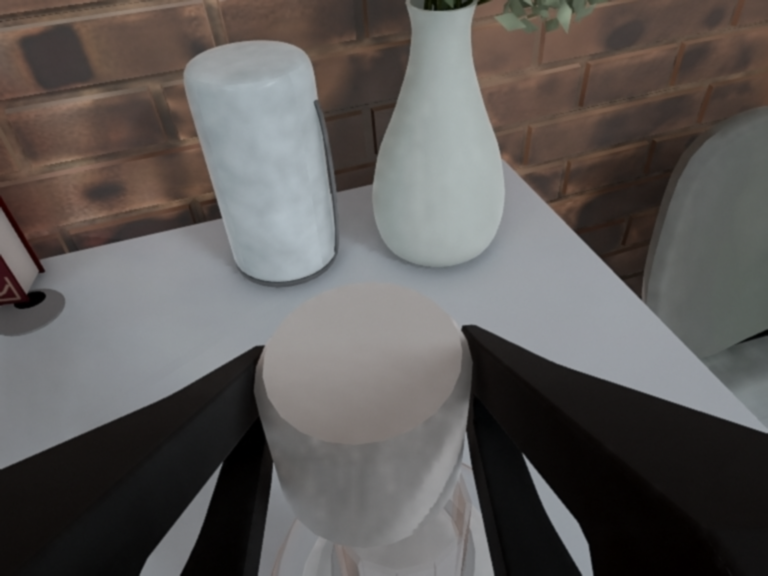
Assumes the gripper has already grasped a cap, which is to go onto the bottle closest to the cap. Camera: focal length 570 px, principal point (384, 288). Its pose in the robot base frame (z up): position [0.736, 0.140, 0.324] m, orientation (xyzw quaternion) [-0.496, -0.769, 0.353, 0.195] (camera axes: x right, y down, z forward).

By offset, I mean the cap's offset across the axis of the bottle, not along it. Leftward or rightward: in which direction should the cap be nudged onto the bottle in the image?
Rightward
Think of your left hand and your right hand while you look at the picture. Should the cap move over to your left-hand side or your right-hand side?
It should move over to the right-hand side.
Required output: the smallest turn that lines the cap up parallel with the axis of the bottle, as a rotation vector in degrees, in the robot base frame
[1, 0, 0]
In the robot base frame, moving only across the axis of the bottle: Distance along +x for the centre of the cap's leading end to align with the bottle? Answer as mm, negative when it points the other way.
-2.8
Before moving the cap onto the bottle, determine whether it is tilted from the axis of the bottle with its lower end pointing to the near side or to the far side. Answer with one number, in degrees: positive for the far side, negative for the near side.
1
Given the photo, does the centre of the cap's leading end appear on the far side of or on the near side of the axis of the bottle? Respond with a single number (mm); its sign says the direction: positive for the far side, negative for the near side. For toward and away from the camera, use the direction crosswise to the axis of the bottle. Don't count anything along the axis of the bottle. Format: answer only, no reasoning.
-0.4
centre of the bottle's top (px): (399, 501)
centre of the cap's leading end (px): (370, 450)
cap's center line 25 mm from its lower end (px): (363, 370)
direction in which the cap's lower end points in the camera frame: [0.03, 0.73, 0.69]
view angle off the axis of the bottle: 27°
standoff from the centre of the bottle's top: 22.6 mm
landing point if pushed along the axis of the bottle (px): (377, 505)
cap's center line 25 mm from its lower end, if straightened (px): (361, 368)
